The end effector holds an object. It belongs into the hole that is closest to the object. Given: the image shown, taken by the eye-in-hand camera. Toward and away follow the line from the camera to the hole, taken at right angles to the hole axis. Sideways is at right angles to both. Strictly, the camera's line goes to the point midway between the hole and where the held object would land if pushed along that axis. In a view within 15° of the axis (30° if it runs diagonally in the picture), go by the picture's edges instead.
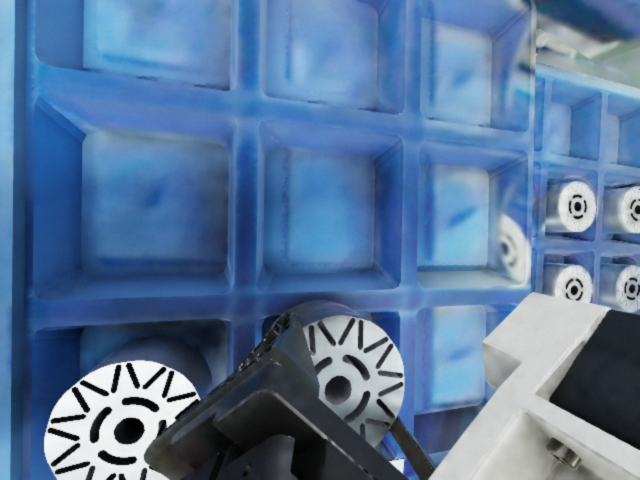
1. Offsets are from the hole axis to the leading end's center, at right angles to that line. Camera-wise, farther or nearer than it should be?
Nearer
